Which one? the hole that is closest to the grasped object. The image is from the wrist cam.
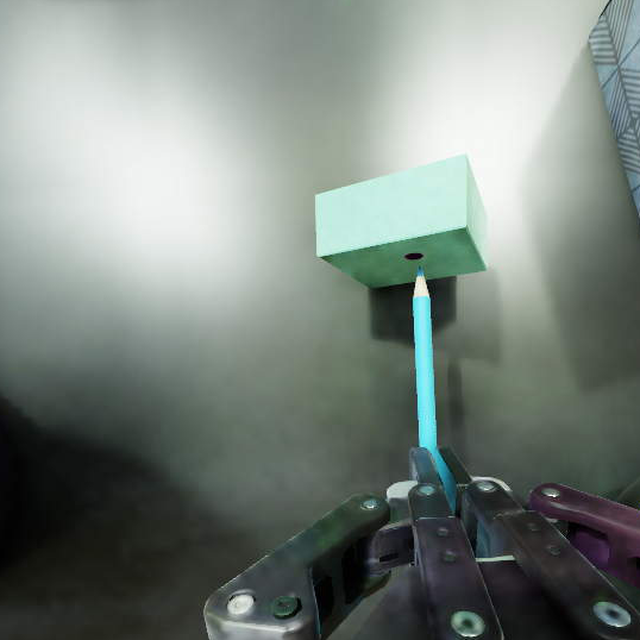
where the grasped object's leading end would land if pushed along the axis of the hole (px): (419, 256)
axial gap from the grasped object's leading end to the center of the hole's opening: 0.0041 m
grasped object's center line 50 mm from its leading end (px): (425, 380)
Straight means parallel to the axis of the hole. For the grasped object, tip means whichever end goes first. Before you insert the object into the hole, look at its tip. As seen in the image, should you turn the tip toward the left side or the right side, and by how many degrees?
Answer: The right side, 2 degrees
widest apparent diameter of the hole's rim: 18 px
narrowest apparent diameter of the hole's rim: 7 px
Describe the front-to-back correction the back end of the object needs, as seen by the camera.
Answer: Leaning away from the camera
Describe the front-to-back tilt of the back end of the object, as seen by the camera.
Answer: Leaning toward the camera
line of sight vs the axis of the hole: 70°
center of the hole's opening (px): (413, 256)
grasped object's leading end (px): (419, 265)
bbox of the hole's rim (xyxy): [404, 253, 423, 259]
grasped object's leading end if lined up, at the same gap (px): (414, 266)
